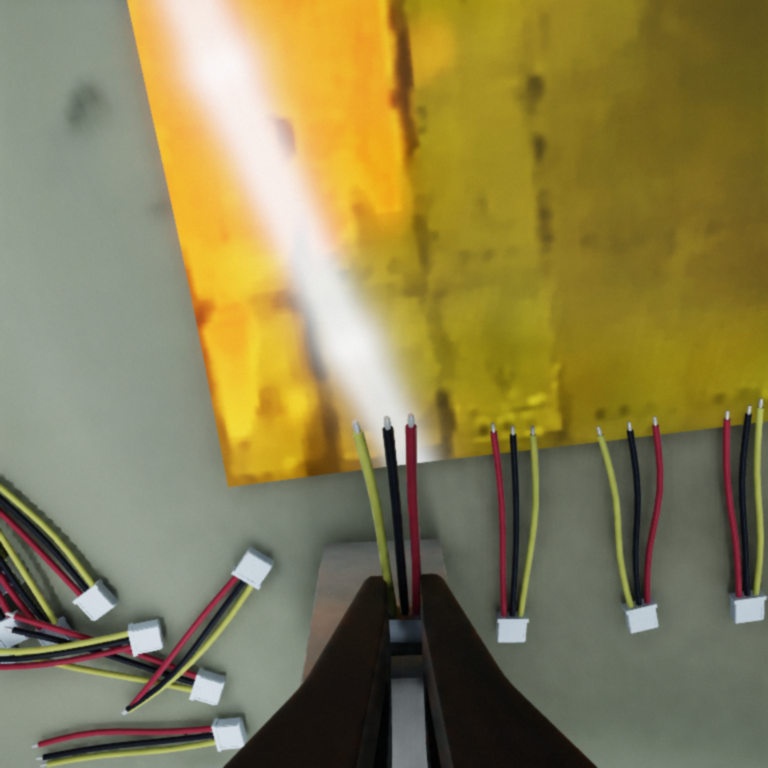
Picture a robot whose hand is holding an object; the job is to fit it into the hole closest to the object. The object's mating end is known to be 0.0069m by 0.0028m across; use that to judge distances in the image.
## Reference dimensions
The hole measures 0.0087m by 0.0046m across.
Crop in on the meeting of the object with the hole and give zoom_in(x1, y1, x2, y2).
zoom_in(300, 440, 580, 720)
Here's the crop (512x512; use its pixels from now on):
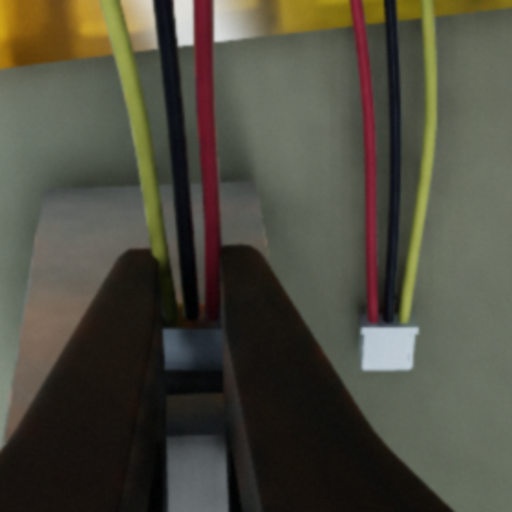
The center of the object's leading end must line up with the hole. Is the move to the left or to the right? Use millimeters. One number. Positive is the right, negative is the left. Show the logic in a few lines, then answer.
Leading end at [193, 359], hole at [195, 377]
Gap along the axis ≈ 3.2 mm
Pushed straight in, it lands at [195, 391]
Its miss has a component of 1.2 px to the left
Scale that way ≈ 11.18 px/mm
Offset = 1.2 / 11.18 = 0.1 mm
Answer: 0.1
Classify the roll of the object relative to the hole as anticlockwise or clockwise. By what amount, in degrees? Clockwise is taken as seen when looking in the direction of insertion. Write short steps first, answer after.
Across its leading end, its midline runs from [158, 359] to [229, 359]
Matched to the hole, that would run from [158, 360] to [228, 357]
So it's rolled about 4° clockwise
Answer: 4° clockwise
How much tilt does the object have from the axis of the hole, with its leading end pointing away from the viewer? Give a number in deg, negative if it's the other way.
22
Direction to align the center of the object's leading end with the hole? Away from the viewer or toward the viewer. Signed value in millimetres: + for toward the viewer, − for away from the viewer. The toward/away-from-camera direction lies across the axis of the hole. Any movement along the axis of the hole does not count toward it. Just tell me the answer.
-1.9
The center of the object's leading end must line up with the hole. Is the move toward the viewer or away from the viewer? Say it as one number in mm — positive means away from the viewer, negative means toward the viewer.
1.9
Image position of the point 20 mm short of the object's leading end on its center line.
[187, 209]
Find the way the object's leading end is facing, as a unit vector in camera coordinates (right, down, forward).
[0.04, 0.80, 0.59]
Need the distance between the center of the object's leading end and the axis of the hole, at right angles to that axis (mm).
1.9
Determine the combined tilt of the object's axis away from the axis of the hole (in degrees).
22
